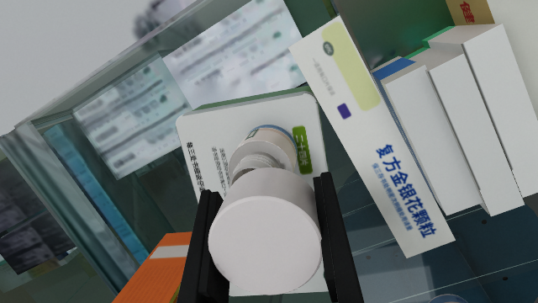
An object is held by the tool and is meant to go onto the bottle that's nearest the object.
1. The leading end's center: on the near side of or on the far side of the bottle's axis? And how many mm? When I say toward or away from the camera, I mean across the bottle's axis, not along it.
14.6 mm to the near side

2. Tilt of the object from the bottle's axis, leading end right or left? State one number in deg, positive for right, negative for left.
-3

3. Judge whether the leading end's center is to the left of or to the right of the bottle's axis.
right

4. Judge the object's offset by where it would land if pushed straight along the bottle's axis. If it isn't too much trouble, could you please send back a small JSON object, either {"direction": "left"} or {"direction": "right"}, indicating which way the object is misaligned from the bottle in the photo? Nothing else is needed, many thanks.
{"direction": "right"}

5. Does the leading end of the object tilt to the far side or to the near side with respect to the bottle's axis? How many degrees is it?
1° to the far side

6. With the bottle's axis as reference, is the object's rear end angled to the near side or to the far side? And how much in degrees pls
1° to the near side
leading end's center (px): [271, 211]
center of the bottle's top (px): [252, 188]
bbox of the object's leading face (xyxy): [224, 167, 320, 252]
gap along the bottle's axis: 40.9 mm
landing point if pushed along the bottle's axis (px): [283, 173]
